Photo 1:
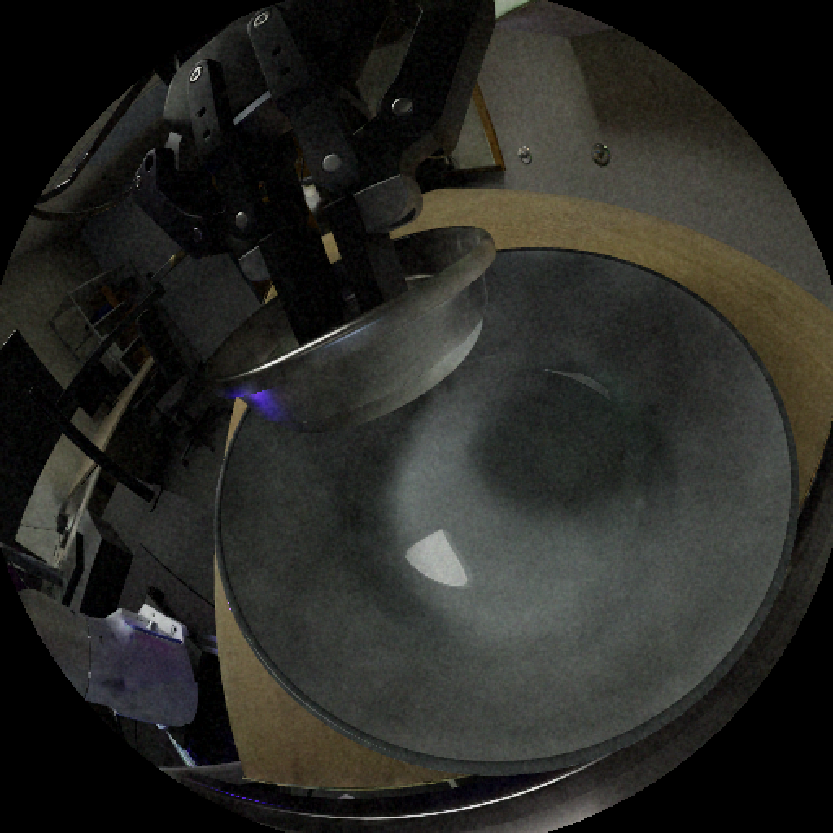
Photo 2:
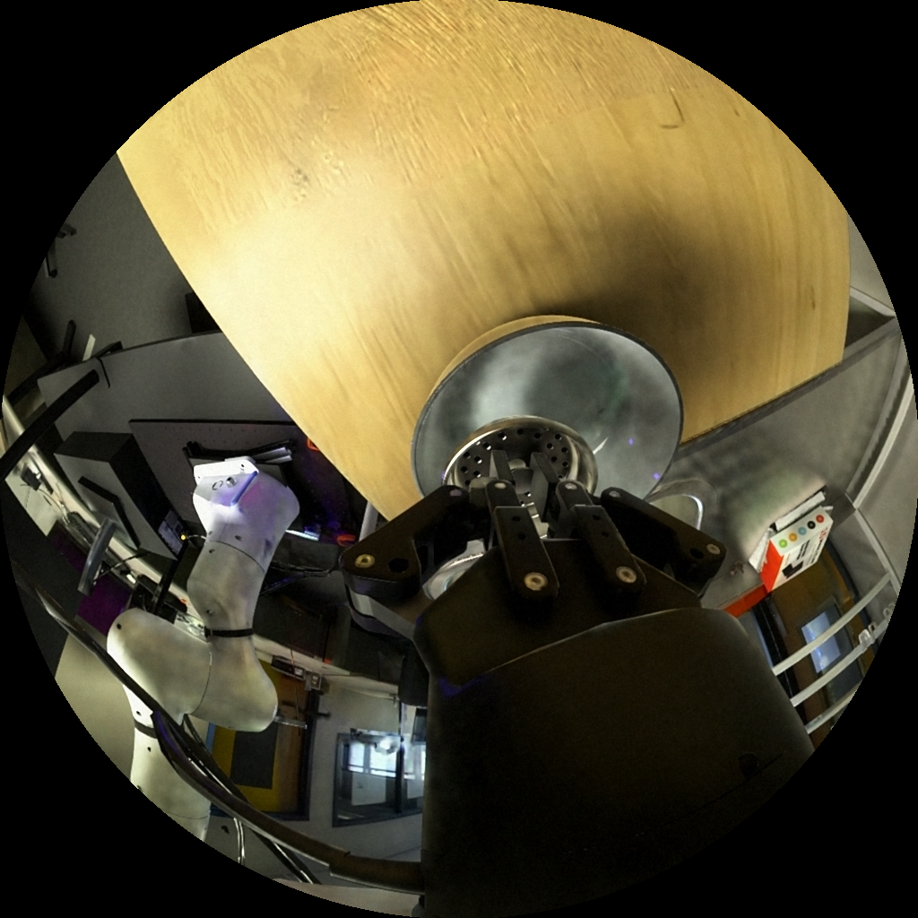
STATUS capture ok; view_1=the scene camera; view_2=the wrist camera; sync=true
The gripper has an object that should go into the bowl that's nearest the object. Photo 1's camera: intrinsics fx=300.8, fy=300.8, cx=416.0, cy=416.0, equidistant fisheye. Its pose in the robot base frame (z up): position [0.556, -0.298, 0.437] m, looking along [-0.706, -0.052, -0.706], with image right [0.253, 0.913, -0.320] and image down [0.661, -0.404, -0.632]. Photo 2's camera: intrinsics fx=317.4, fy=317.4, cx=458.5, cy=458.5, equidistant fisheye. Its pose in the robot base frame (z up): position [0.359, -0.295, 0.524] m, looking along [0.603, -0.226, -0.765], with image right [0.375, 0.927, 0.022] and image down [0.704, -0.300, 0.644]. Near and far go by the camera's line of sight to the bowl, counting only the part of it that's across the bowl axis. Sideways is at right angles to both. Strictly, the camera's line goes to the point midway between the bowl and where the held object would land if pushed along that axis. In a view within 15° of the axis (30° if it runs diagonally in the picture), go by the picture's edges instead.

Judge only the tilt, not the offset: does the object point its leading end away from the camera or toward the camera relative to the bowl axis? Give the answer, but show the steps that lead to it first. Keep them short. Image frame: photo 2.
If it were straight, the object would be seen about 43° from end-on
It's seen about 37° from end-on
Its back end leans 43 - 37 = 6° toward the camera, so its leading end points away from the camera
Answer: Away

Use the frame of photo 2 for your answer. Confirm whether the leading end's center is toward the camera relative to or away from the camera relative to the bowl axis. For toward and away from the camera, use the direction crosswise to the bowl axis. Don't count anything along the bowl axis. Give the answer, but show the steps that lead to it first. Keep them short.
Photo 2: leading end at [515, 465], bowl at [559, 466]
Photo 1: leading end at [370, 352], bowl at [476, 365]
Let g be the gap along the axis, d the offset away from photo 2's camera, and s the offset to the right in photo 2
s ≈ -24.7 mm
In photo 2 it looks -9.2 mm out along the axis: 0.71 g + 0.7 d + 0.06 s = -9.2
In photo 1 it looks 11.6 mm out along the axis: 0.77 g - 0.62 d + 0.17 s = 11.6
Solving: g = 6.4 mm, d = -17.5 mm
Answer: Toward
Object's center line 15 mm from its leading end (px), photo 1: [348, 308]
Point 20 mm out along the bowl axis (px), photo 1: [458, 299]
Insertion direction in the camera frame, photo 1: [0.32, 0.63, 0.71]
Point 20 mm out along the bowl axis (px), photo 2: [568, 489]
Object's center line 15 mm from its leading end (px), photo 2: [519, 482]
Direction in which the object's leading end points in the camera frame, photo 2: [0.00, -0.57, 0.82]
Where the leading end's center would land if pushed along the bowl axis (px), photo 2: [513, 458]
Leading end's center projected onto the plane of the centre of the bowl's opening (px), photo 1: [379, 368]

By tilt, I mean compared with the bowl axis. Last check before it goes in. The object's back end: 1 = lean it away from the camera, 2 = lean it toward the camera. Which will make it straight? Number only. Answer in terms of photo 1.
2

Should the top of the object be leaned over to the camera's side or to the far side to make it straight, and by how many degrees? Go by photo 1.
To the camera's side, 5 degrees.

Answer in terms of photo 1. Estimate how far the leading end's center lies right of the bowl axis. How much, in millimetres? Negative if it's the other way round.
-25.7

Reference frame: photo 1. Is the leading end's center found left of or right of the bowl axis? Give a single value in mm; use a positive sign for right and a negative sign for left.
-25.7
